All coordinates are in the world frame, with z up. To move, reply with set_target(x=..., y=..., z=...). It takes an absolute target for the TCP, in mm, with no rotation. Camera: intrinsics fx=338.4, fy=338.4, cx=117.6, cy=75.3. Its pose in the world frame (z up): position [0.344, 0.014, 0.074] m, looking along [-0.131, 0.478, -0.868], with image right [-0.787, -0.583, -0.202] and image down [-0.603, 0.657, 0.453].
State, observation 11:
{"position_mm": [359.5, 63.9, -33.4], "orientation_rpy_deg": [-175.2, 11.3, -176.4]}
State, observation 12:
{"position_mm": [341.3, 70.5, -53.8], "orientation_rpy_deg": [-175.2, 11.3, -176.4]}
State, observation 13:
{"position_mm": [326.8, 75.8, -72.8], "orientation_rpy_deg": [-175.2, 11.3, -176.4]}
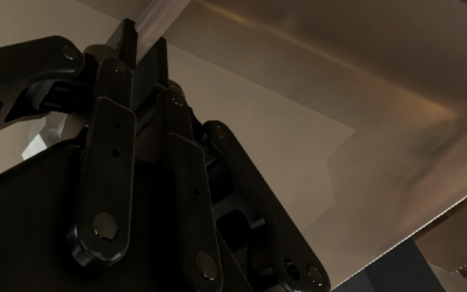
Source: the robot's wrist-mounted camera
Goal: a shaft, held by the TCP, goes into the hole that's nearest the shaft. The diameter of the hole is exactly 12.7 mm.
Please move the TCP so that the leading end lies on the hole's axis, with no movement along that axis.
set_target(x=329.3, y=75.8, z=-73.5)
